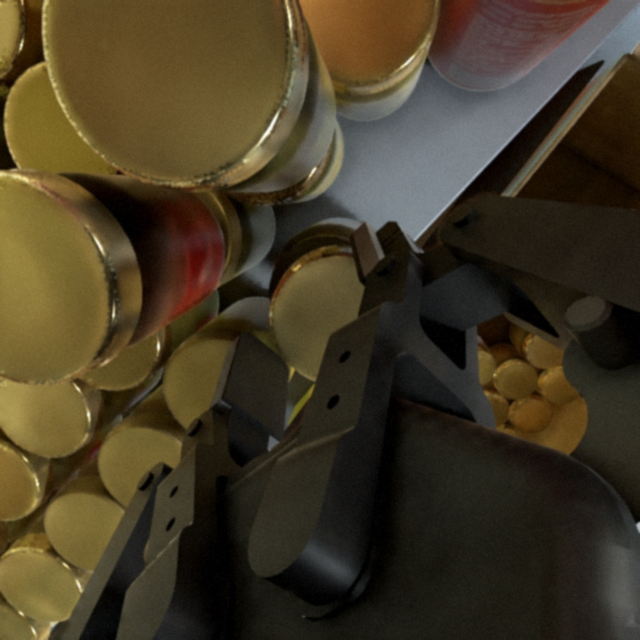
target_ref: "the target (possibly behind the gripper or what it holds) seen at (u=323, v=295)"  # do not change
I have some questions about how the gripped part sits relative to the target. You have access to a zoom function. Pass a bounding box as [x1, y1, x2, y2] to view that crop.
[230, 180, 520, 470]
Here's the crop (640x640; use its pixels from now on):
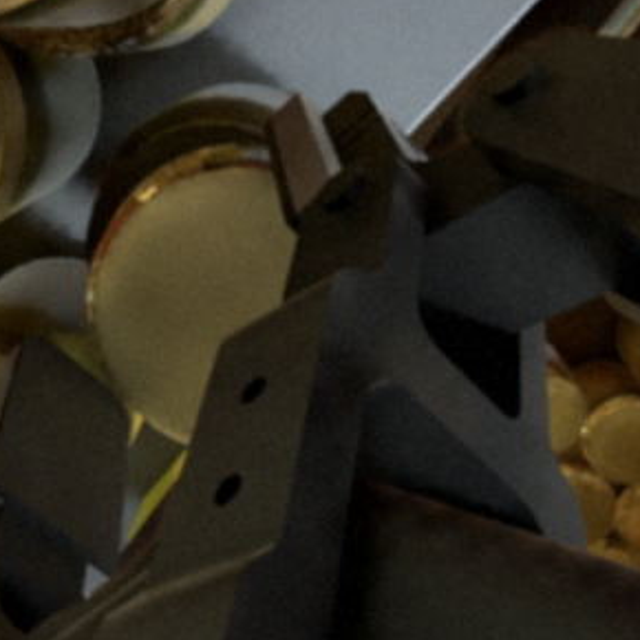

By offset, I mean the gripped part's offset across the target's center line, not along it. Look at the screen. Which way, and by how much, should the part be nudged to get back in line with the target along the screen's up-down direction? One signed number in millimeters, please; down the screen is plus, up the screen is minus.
-5 mm

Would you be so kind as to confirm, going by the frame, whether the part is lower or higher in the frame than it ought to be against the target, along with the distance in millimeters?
Lower, 5 mm

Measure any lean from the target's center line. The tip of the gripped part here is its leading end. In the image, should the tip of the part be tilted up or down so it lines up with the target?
down

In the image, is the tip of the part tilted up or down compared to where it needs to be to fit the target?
up

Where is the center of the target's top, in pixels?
[206, 254]

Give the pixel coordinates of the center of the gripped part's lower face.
[246, 296]

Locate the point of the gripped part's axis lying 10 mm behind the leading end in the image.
[240, 317]

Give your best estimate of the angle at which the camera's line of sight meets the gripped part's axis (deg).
20

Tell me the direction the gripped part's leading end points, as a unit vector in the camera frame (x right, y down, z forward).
[0.15, -0.34, 0.93]

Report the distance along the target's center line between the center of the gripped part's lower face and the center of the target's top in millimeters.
Can't tell exactly when looking along the axis: probably 0 to 16 mm. A side view would settle it.

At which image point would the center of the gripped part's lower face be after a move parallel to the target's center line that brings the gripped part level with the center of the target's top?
[251, 282]
